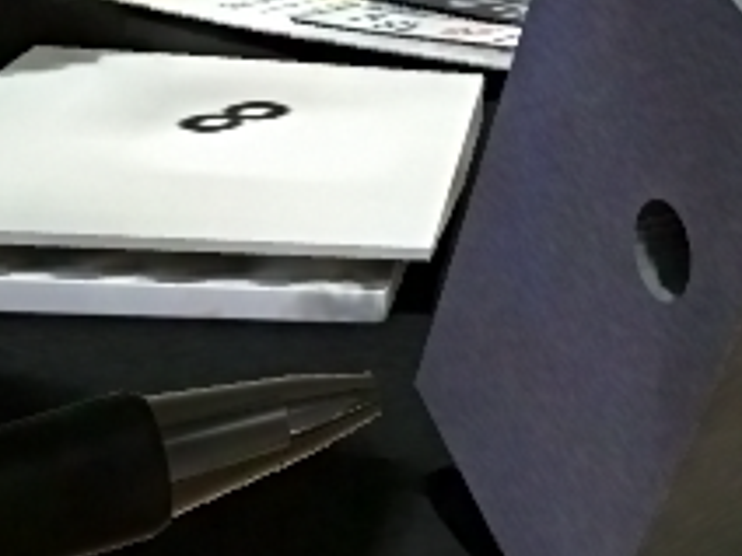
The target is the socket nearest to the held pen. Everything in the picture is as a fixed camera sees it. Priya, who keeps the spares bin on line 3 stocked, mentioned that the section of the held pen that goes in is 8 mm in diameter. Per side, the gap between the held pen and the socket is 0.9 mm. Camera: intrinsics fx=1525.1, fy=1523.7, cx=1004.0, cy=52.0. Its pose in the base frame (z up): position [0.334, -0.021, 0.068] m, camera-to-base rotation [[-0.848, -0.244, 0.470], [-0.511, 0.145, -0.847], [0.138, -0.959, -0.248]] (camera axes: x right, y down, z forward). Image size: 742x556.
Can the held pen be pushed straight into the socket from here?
Not yet. Tilt the held pen's tail end 3° up in the image and 3° toward the camera, pivoting on its leading end. Move the held pen 7.0 mm up in the image and 7.3 mm toward the camera. Then slide it straight in.
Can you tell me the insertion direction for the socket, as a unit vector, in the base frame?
[-0.25, -0.97, 0.00]
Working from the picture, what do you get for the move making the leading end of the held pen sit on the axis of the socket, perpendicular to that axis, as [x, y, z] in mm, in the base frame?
[-2.9, 0.8, 9.7]
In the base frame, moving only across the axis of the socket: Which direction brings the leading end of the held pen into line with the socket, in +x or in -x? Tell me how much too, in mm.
-x, 2.9 mm
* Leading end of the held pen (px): [373, 394]
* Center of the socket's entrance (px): [661, 250]
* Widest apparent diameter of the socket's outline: 105 px
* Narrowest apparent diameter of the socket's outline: 55 px
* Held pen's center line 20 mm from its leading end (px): [107, 471]
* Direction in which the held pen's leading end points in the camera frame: [0.73, -0.14, 0.67]
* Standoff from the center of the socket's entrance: 25.2 mm
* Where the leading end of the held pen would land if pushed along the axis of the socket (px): [636, 332]
